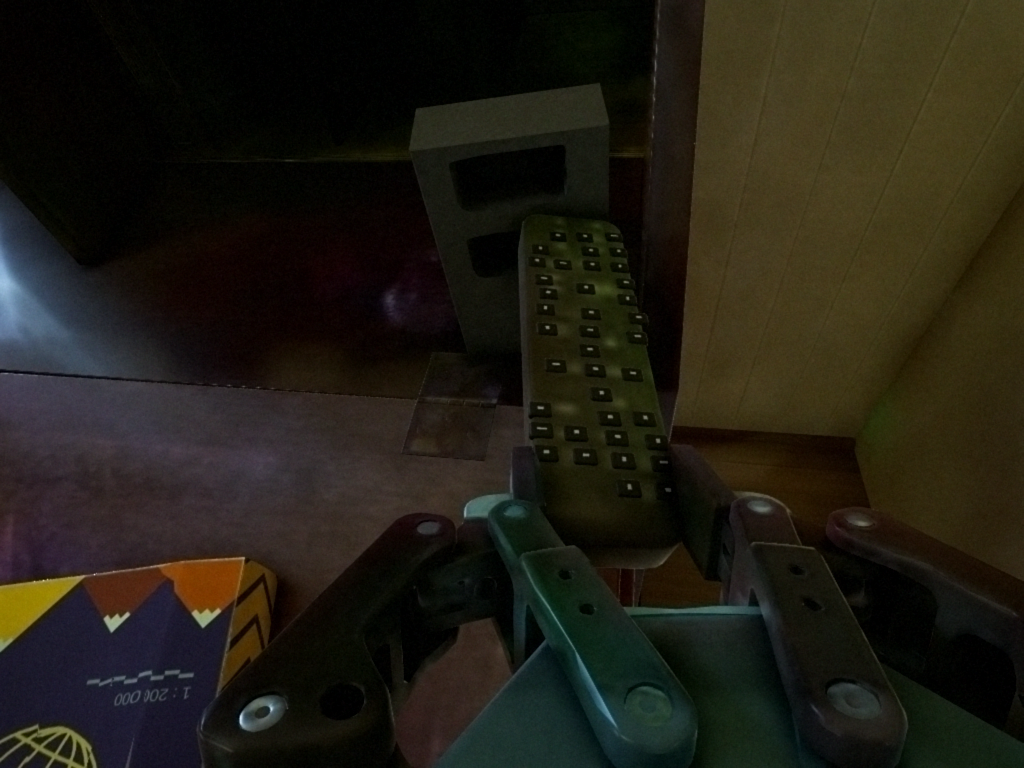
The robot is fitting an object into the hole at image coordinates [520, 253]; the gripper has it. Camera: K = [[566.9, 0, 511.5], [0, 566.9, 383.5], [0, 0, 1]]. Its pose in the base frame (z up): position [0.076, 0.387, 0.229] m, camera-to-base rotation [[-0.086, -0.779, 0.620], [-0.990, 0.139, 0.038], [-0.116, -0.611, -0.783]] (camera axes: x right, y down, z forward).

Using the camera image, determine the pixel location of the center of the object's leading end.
(566, 233)
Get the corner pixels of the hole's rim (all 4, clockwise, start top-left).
(465, 236), (570, 224), (572, 268), (475, 279)
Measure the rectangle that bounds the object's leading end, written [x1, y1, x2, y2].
[525, 212, 609, 253]
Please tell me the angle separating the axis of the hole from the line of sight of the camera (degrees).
39
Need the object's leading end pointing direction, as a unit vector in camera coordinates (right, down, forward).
[-0.02, -0.78, 0.63]
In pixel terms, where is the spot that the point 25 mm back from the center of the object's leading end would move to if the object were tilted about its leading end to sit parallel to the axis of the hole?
(571, 272)
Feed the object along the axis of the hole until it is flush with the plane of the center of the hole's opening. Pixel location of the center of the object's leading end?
(566, 230)
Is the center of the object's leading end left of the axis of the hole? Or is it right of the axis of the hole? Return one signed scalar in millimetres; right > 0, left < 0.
21
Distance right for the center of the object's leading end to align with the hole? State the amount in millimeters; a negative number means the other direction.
-21
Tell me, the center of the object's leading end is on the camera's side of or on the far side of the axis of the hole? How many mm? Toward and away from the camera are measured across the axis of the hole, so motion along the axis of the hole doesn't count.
10 mm to the camera's side
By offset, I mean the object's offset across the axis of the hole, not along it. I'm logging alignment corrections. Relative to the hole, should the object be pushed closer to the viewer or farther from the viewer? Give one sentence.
It should be pushed farther from the viewer.
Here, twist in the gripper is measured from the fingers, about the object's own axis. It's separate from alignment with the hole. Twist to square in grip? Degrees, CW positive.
-6°
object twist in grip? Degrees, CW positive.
+6°
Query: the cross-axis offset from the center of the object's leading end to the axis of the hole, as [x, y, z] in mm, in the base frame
[1.4, 20.6, -9.4]
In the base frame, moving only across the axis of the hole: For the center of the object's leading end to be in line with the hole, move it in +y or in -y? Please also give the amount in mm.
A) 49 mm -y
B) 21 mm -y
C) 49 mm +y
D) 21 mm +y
D
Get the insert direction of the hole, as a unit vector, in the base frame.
[1.00, -0.07, 0.00]
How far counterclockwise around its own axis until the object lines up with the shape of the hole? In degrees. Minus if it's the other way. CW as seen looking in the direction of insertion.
15
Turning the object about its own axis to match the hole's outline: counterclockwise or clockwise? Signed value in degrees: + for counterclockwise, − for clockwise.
15
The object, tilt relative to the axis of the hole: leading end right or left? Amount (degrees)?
0°
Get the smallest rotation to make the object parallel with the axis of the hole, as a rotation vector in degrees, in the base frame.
[0, -1, 0]
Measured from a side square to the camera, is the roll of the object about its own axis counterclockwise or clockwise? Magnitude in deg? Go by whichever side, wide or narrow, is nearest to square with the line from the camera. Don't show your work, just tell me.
18° clockwise
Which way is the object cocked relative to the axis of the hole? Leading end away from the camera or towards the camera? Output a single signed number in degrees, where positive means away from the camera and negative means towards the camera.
1
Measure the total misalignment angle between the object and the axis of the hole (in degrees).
1
